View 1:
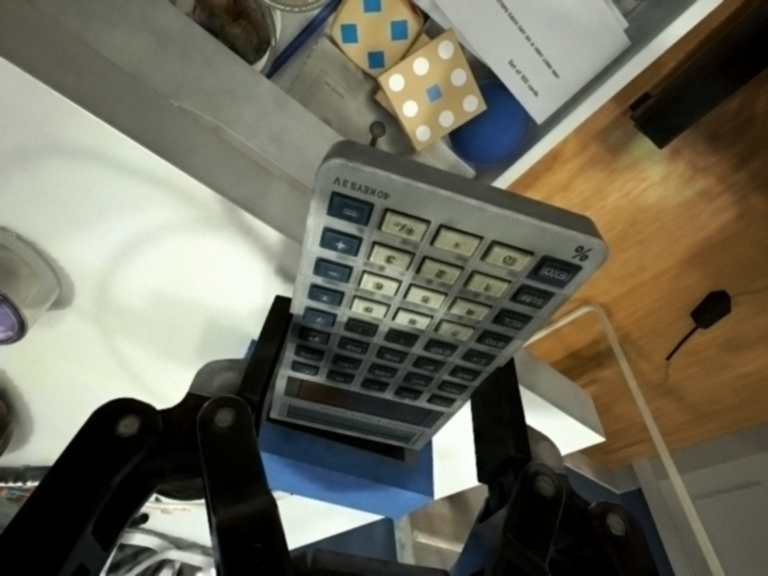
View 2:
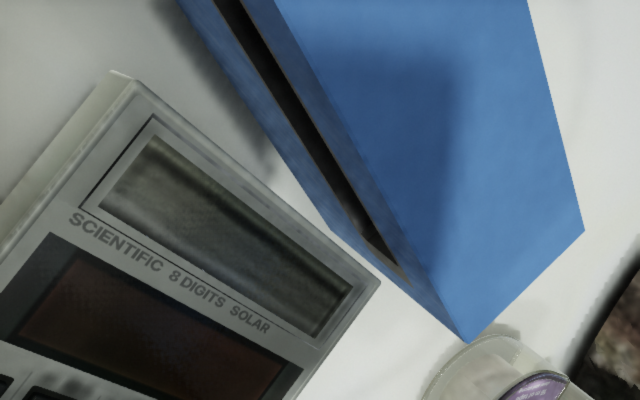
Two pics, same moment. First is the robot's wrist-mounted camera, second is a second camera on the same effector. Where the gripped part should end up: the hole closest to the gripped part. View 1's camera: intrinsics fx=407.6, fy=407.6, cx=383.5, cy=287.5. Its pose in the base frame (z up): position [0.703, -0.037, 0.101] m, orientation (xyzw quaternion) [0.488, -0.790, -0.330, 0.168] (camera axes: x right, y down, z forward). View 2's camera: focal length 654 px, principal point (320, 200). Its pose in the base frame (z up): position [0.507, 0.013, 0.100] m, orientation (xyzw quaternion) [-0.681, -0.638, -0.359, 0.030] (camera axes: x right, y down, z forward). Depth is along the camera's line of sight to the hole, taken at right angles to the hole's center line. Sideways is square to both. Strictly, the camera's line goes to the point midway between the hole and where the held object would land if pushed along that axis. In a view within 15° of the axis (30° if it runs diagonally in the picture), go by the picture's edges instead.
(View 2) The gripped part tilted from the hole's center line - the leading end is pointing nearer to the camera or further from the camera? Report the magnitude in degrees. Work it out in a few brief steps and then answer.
If it were straight, the gripped part would be seen about 84° from end-on
It's seen about 87° from end-on
Its back end leans 87 - 84 = 3° further from the camera, so its leading end points nearer to the camera
Final answer: Nearer, 3°
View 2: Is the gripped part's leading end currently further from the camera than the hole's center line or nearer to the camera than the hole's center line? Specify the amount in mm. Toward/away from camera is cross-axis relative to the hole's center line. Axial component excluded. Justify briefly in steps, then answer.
View 2: leading end at (269, 191), hole at (311, 139)
View 1: leading end at (348, 423), hole at (340, 429)
Let g be the gap along the axis, d the offset away from view 2's camera, and s the offset downward in view 2
s ≈ 2.2 mm
In view 2 it looks 11.6 mm out along the axis: 0.98 g + 0.21 d = 11.6
In view 1 it looks 0.6 mm across the axis (right is positive): -0.95 d - 0.32 s = 0.6
Solving: g = 12.1 mm, d = -1.4 mm
Final answer: Nearer, 1.4 mm
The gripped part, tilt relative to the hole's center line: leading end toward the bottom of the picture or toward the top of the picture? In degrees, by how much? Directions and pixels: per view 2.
Up, 12°
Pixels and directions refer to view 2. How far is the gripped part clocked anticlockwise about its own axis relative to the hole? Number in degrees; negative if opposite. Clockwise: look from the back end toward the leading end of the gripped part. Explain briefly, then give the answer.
Across its leading end, its midline runs from (122, 69) to (366, 270)
Matched to the hole, that would run from (121, 68) to (368, 271)
So it's rolled about 1° clockwise
Final answer: -1
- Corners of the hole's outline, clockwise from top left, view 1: (272, 395), (404, 436), (404, 461), (265, 421)
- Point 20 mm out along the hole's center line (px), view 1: (358, 411)
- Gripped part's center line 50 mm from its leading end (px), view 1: (377, 370)
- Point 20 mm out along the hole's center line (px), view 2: (228, 210)
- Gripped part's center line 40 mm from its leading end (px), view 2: (129, 373)
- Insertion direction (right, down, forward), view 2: [0.74, -0.65, 0.16]
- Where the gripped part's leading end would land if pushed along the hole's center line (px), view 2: (320, 147)
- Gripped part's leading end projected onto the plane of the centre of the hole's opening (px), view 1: (338, 433)
